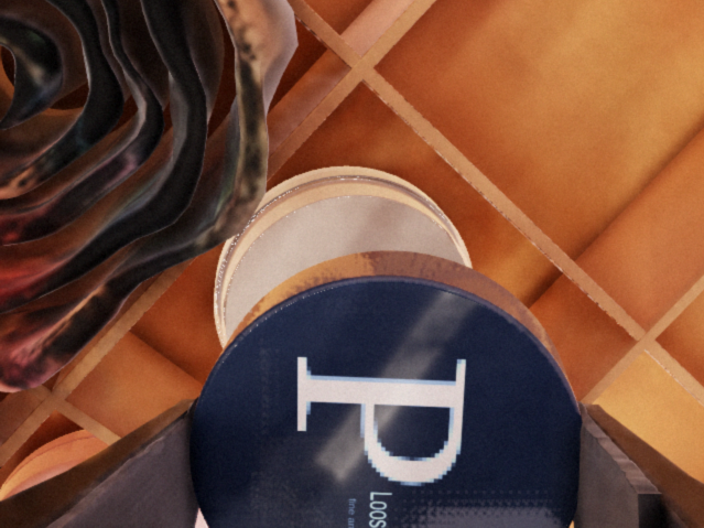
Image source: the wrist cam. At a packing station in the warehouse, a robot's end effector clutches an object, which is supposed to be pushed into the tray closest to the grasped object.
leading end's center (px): (391, 423)
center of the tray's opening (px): (370, 369)
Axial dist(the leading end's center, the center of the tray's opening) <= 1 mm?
no
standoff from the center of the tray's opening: 19 mm
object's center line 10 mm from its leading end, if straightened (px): (401, 453)
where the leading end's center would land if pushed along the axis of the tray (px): (374, 374)
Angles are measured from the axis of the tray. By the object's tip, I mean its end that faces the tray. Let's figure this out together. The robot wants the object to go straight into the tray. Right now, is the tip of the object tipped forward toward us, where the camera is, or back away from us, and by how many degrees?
Back away from us, 4.6 degrees.
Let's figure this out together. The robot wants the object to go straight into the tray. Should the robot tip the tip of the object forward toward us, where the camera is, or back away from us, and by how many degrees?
Forward toward us, 4.6 degrees.
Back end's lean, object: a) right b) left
b
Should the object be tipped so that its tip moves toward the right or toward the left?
Its tip should move toward the left.
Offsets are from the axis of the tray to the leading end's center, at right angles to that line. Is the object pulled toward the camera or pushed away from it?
pushed
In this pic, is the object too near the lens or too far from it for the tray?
Too far
